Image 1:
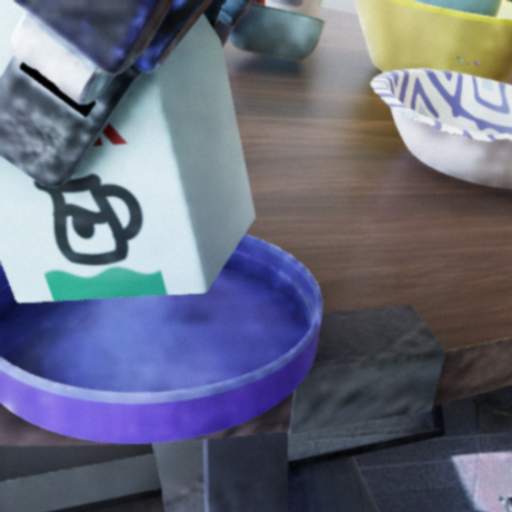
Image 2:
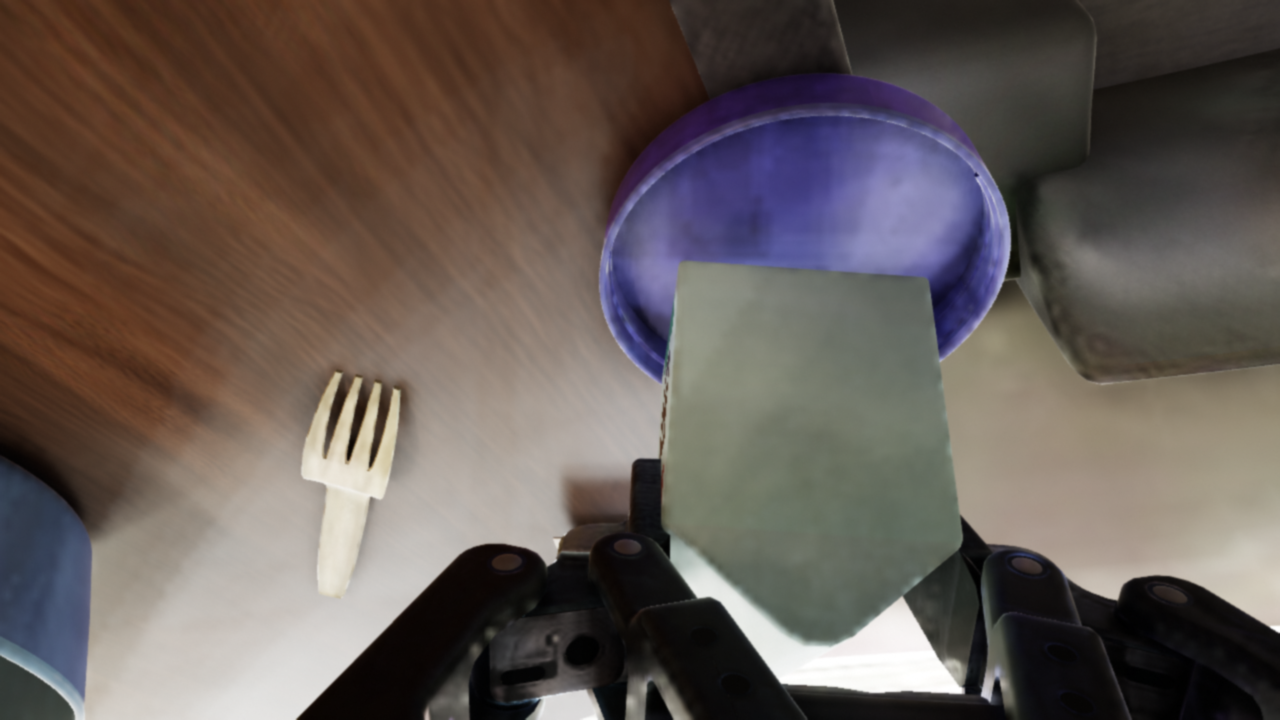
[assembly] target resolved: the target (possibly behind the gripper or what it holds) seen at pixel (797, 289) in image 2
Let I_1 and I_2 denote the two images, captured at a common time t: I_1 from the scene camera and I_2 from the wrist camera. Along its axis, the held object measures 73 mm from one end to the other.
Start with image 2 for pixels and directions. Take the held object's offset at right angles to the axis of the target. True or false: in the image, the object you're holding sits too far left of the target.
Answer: True
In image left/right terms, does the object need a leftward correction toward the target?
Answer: No
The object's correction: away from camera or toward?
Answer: Toward the camera.
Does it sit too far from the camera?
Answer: Yes.
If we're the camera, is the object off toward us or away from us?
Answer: away from us
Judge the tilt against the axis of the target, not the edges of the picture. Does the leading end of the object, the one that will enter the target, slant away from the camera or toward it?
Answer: toward
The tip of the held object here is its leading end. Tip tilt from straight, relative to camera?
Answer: 14° toward the camera.
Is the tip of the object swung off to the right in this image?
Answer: Yes.
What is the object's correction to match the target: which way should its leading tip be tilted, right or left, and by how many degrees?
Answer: Left, 5 degrees
